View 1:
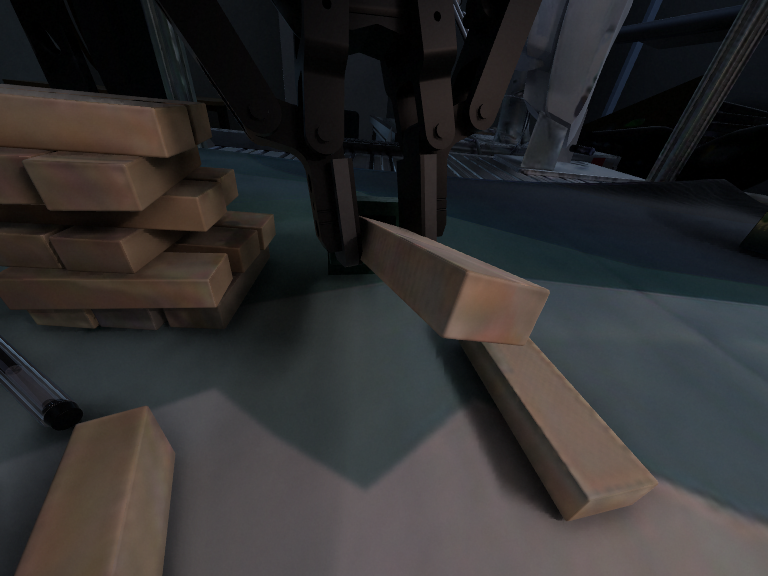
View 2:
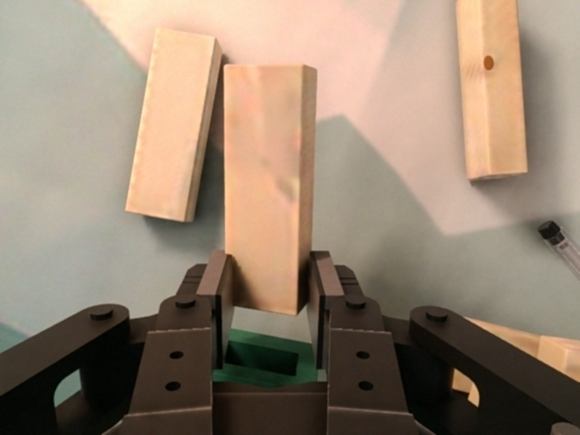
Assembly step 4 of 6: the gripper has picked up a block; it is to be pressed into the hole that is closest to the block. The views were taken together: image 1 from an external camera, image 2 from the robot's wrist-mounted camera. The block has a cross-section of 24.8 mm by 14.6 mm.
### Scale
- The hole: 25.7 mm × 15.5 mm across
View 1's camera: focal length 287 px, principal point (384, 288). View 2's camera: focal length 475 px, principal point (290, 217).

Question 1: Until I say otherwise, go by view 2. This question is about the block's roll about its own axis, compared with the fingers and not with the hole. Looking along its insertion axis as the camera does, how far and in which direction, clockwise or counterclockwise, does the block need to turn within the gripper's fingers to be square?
It needs to turn 20.9° counterclockwise in the fingers.

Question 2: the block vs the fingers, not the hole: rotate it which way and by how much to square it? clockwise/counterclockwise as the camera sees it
counterclockwise, 20.9°

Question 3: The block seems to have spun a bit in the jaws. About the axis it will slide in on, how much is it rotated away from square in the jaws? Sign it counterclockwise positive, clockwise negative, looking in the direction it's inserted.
-20.9°

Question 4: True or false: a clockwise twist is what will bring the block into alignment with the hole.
False

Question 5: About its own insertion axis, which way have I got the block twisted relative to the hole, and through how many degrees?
Clockwise, through 14.5 degrees.

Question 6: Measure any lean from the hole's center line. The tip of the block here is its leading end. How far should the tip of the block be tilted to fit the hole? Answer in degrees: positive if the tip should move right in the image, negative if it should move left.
-8.3°

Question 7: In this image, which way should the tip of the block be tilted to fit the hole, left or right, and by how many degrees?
Left, 8.3 degrees

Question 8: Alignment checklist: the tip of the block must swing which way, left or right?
left
